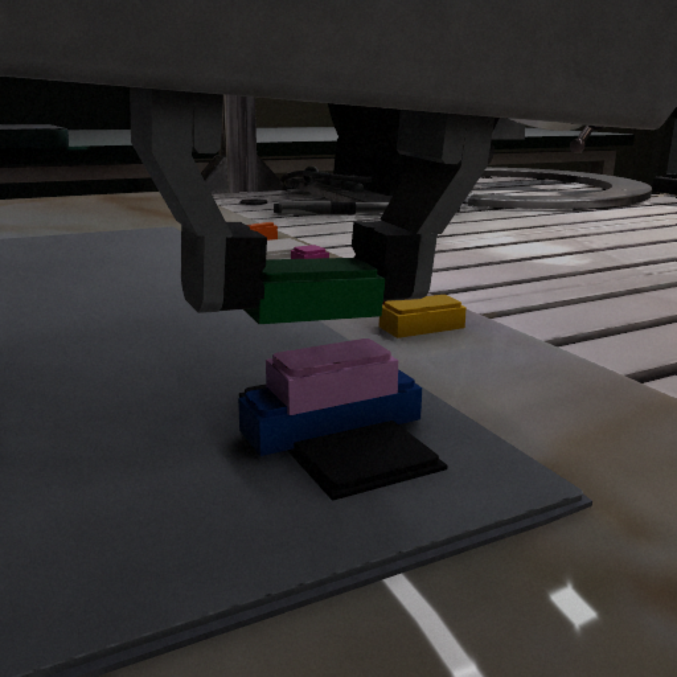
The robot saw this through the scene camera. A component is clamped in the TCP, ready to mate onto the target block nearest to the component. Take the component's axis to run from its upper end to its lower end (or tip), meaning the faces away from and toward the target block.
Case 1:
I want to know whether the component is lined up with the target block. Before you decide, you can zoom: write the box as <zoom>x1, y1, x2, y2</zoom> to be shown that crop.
<zoom>210, 170, 500, 460</zoom>
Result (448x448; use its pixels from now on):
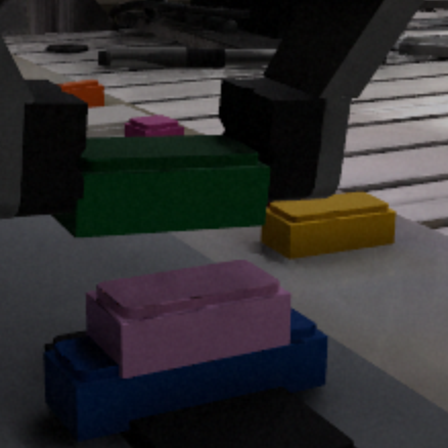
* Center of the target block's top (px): (188, 282)
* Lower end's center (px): (154, 216)
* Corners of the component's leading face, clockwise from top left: (43, 207), (221, 198), (265, 225), (75, 238)
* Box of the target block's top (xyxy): [92, 257, 284, 309]
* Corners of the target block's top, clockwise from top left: (92, 282), (245, 257), (284, 282), (124, 309)
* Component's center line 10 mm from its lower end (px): (158, 155)
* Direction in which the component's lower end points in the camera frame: [-0.08, 0.94, 0.32]
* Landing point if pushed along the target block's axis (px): (154, 299)
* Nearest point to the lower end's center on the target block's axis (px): (189, 202)

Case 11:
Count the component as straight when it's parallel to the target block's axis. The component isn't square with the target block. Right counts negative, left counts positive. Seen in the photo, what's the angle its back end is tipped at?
-3.8°

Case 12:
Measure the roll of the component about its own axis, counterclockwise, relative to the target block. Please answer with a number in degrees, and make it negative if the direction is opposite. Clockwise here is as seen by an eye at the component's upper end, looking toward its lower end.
-1.7

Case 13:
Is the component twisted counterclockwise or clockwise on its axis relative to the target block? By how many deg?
Clockwise, 1.7°

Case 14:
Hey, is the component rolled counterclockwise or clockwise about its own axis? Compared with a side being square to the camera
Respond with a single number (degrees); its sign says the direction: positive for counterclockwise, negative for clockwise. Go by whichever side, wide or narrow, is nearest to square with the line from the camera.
+23.8

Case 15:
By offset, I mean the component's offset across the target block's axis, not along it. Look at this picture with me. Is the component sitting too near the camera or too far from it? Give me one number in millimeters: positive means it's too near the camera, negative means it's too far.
+8.2 mm

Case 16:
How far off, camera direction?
8.2 mm too close to the camera.
